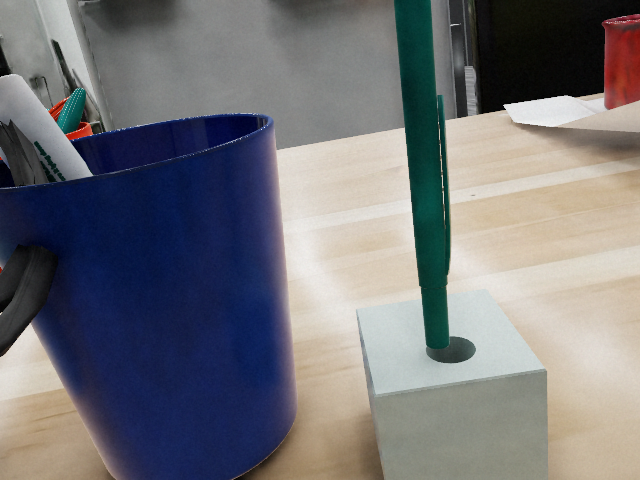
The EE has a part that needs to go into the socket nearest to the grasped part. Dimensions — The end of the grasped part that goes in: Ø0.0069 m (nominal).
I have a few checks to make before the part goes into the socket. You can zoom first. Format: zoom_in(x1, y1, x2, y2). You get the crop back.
zoom_in(340, 240, 520, 420)
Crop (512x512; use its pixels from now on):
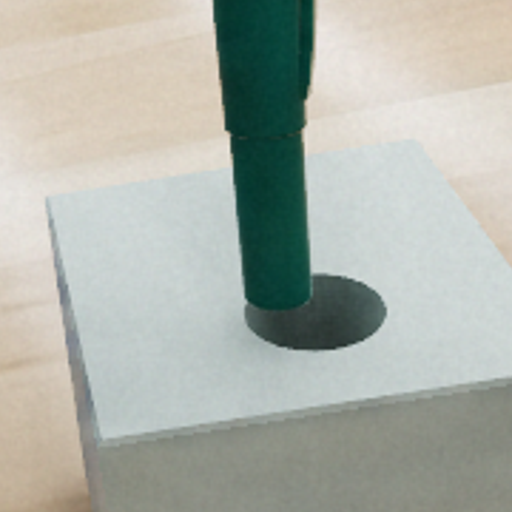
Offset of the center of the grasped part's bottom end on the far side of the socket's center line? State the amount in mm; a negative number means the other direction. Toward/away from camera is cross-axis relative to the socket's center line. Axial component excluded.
-0.8
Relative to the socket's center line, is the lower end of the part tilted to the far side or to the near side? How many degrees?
near side, 10°
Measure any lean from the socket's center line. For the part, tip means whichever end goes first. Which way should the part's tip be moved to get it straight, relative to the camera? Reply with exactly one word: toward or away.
away
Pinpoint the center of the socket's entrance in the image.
(314, 311)
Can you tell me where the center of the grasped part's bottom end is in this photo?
(278, 300)
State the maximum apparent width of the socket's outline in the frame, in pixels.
143 px
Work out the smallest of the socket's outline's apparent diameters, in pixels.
77 px
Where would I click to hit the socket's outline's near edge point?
(318, 351)
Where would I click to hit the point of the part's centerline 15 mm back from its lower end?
(266, 138)
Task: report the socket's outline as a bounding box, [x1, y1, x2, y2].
[243, 273, 386, 351]
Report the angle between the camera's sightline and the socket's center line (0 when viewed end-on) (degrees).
57°
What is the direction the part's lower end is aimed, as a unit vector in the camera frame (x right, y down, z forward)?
[0.11, 0.97, 0.20]
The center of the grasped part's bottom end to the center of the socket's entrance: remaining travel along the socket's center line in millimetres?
1.8 mm
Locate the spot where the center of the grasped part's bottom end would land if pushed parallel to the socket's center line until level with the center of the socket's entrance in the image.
(280, 317)
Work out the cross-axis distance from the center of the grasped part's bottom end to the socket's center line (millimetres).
3.1 mm
